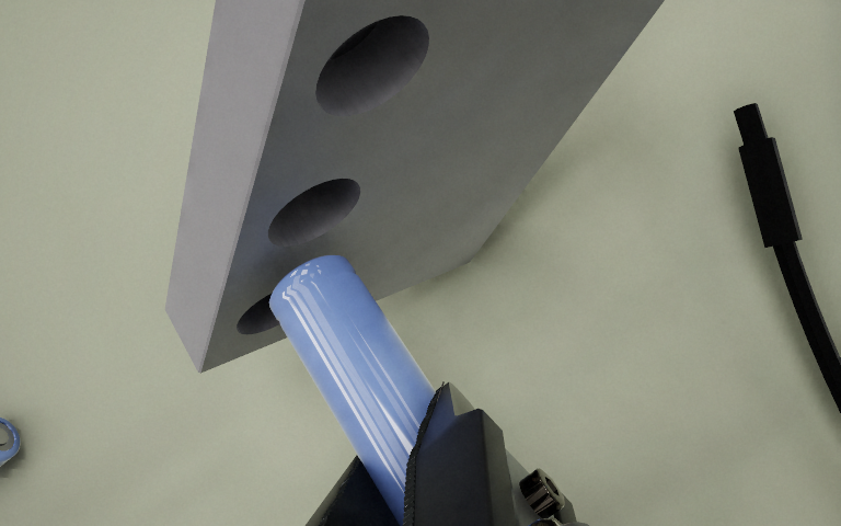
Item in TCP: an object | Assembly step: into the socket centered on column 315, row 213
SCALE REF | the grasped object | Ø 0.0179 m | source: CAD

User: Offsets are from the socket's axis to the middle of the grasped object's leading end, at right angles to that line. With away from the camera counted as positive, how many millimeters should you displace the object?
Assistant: -12.5 mm
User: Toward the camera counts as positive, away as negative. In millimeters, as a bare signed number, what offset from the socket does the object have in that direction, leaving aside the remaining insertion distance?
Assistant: -12.5
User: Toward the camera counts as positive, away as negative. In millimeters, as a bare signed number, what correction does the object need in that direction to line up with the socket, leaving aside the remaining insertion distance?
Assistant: 12.5
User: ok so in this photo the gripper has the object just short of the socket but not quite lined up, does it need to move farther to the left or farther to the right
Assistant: farther to the right
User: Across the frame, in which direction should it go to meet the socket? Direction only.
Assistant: right
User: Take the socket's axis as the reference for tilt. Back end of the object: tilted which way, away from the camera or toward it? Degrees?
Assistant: Toward the camera, 4°
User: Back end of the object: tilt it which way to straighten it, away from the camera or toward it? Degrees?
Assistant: Away from the camera, 4°
